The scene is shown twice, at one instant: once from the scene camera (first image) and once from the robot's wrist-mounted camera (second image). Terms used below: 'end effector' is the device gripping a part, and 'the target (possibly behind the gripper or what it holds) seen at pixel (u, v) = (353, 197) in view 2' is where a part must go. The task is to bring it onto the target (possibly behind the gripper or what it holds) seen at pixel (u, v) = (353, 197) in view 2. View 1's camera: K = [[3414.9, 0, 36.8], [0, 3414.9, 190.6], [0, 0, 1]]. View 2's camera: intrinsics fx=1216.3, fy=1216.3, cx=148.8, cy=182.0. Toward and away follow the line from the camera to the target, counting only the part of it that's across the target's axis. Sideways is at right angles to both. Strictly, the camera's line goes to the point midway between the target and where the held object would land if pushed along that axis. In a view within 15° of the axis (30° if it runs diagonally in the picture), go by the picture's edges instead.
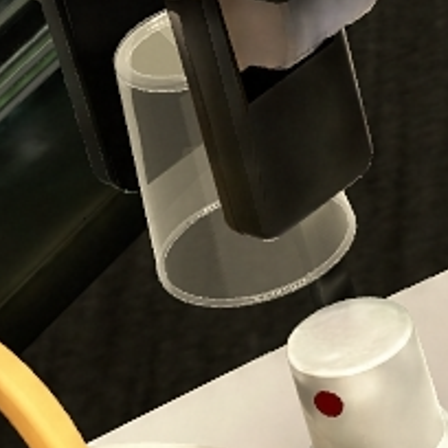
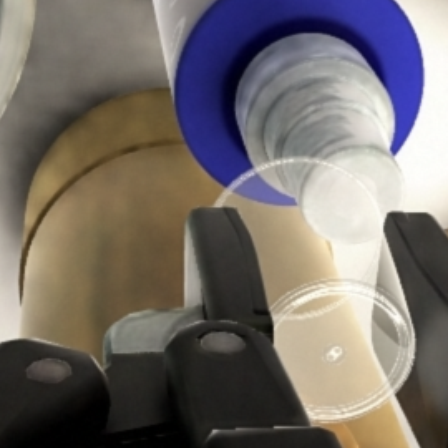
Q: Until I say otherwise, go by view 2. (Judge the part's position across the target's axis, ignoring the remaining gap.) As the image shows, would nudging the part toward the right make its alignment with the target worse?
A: No
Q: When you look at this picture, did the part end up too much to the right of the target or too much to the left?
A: left
